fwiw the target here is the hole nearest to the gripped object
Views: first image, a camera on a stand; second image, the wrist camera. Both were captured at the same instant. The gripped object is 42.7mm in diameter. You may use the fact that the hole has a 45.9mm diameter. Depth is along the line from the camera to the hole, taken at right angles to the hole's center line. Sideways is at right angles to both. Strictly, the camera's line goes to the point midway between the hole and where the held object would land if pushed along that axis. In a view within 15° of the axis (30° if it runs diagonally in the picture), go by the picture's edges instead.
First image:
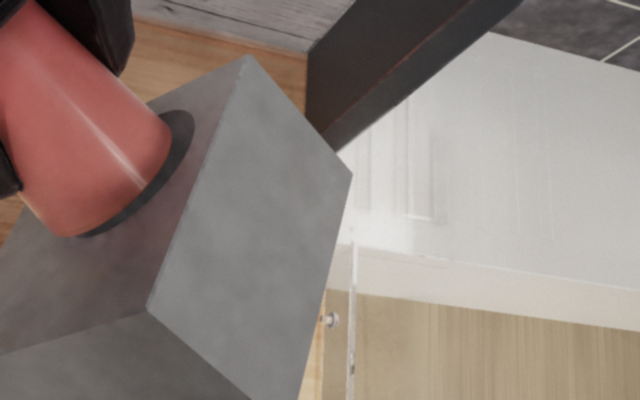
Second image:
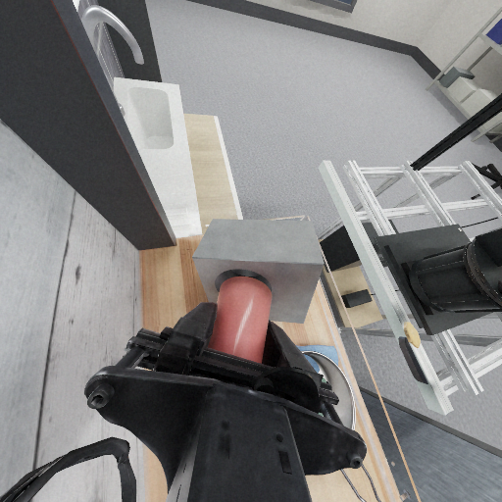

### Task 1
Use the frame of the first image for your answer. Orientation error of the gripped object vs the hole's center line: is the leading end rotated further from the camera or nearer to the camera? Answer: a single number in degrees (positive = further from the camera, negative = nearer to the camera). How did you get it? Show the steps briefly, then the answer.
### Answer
If it were straight, the gripped object would be seen about 69° from end-on
It's seen about 66° from end-on
Its rear end leans 69 - 66 = 3° nearer to the camera, so its leading end points further from the camera
Answer: 3
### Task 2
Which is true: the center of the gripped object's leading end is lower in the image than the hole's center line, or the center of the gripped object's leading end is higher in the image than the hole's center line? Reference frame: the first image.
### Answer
Lower
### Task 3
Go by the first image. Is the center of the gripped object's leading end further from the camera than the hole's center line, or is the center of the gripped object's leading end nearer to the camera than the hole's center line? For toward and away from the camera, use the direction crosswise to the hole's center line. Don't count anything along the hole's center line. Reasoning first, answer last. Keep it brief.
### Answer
The first image: leading end at (109, 177), hole at (129, 171)
The second image: leading end at (245, 294), hole at (243, 288)
Let g be the gap along the axis, d the offset away from the first image's camera, and s the offset downward in the first image
s ≈ 5.0 mm
In the first image it looks 2.8 mm out along the axis: 0.93 g + 0.37 d = 2.8
In the second image it looks 3.0 mm across the axis (right is positive): -0.53 d + 0.85 s = 3.0
Solving: g = 2.1 mm, d = 2.4 mm
Answer: Further
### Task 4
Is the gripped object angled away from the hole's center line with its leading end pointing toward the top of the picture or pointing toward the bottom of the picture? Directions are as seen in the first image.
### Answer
Down
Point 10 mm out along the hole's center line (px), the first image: (104, 147)
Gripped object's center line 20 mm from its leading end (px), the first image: (60, 126)
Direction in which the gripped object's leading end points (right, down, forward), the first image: [0.52, 0.66, 0.55]
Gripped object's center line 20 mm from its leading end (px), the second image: (241, 316)
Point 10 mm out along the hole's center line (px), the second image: (241, 299)
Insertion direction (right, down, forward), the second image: [0.11, -0.66, 0.74]
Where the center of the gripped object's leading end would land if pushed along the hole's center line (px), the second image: (246, 292)
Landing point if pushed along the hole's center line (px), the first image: (114, 182)
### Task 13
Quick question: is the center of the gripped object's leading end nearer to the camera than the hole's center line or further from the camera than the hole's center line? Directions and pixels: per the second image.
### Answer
Further
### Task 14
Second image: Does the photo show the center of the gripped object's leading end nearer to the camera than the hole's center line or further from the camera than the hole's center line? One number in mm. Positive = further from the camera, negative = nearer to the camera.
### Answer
4.6
